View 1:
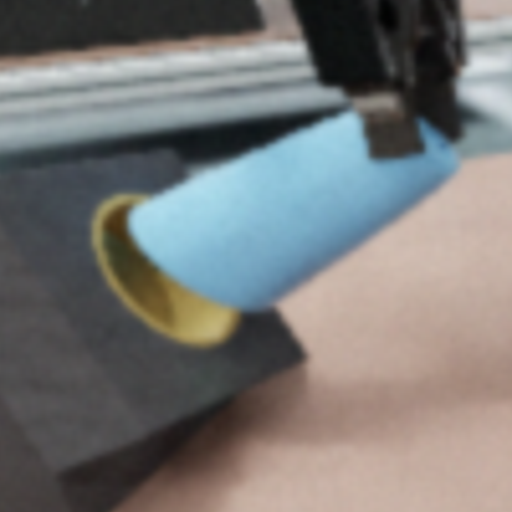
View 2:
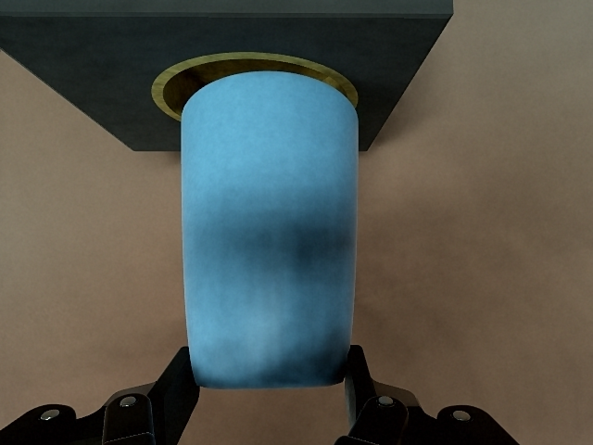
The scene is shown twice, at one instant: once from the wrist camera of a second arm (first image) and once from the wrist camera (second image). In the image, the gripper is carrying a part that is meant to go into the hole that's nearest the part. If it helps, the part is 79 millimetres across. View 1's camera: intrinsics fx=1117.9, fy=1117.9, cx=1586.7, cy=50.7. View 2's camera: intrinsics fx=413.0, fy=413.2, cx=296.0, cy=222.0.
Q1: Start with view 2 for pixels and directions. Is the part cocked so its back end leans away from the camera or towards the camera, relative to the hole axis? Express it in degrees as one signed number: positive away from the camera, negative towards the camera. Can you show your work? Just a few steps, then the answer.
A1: If it were straight, the part would be seen about 70° from end-on
It's seen about 57° from end-on
Its back end leans 70 - 57 = 13° towards the camera, so its leading end points away from the camera
=> -13
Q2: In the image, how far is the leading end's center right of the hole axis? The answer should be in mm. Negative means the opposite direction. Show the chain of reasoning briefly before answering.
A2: Leading end at (270,129), hole at (257,104)
Gap along the axis ≈ 11.5 mm
Pushed straight in, it lands at (270,105)
Its miss has a component of 13.8 px right
Scale that way ≈ 2.18 px/mm
Offset = 13.8 / 2.18 = 6.3 mm
=> 6.3
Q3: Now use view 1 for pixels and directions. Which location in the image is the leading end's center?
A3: (206,258)
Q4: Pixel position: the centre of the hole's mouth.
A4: (170,269)
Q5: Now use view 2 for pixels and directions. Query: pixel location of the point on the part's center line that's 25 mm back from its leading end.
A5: (270,178)
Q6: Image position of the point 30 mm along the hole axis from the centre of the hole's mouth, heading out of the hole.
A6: (256,168)
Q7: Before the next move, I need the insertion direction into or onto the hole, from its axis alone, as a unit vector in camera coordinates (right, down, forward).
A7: [0.00, -0.99, 0.12]
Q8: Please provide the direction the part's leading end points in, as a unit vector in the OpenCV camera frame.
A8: [-0.02, -0.94, 0.34]
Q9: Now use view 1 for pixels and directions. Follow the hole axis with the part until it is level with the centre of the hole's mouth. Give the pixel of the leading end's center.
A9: (178,267)
